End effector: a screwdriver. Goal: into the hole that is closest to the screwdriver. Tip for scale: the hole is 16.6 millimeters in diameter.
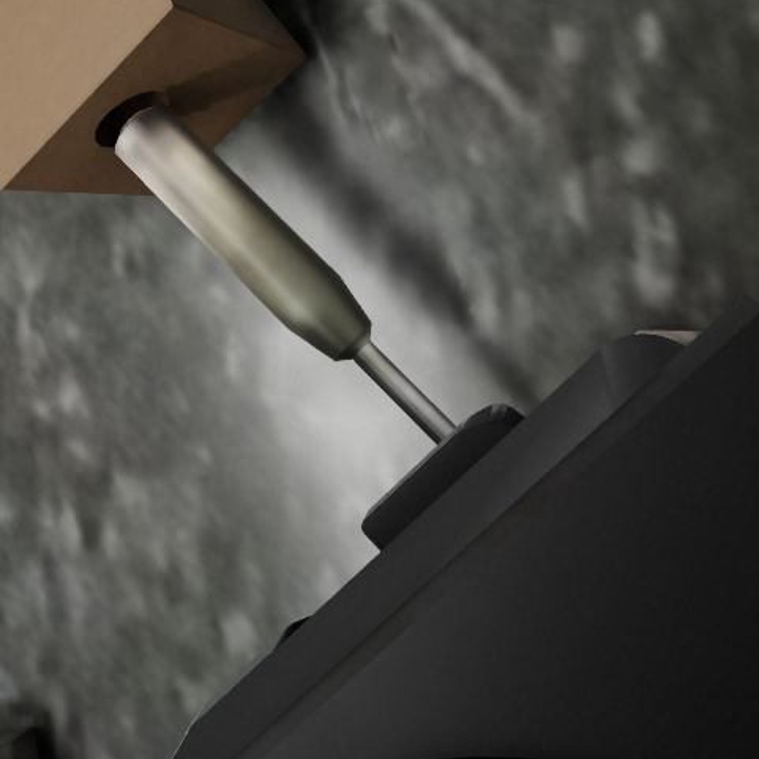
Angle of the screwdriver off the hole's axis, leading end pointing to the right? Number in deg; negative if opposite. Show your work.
Leading end at (135, 123)
50 mm back along its center line: (313, 301)
If it were straight, that would be at (276, 328)
The difference has a component of 45.6 px to the right
At about 5.46 px/mm, that's 45.6 / 5.46 = 8.4 mm
Its tail end leans asin(8.4 / 50) = 10° that way, so its leading end points to the left
=> -10

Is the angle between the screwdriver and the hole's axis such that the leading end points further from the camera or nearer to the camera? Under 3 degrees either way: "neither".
nearer
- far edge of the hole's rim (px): (143, 135)
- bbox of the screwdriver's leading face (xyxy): [111, 100, 159, 146]
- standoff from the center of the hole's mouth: 1.2 mm
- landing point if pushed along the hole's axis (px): (132, 119)
